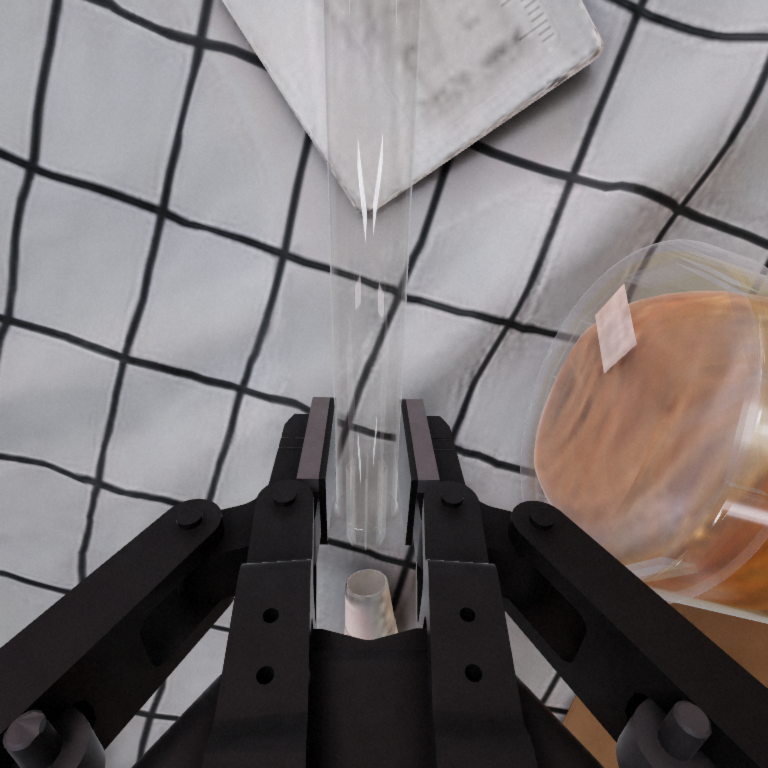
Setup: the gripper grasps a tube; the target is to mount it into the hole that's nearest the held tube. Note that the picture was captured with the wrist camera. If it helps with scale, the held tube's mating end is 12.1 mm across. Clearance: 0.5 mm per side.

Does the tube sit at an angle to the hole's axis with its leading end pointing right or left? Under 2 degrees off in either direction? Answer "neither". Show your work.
Leading end at (366,535)
50 mm back along its center line: (367,409)
If it were straight, that would be at (353,394)
The difference has a component of 12.0 px right
At about 3.36 px/mm, that's 12.0 / 3.36 = 3.6 mm
Its tail end leans asin(3.6 / 50) = 4° that way, so its leading end points left
Answer: left

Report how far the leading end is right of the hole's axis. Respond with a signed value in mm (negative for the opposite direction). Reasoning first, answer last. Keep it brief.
Leading end at (366,535), hole at (366,582)
Gap along the axis ≈ 18.4 mm
Pushed straight in, it lands at (370,581)
Its miss has a component of 3.7 px right
Scale that way ≈ 2.88 px/mm
Offset = 3.7 / 2.88 = 1.3 mm
Answer: +1.3

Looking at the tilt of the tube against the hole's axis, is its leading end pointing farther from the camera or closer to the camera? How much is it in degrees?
13 degrees farther
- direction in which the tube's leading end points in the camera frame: [-0.03, 0.88, 0.48]
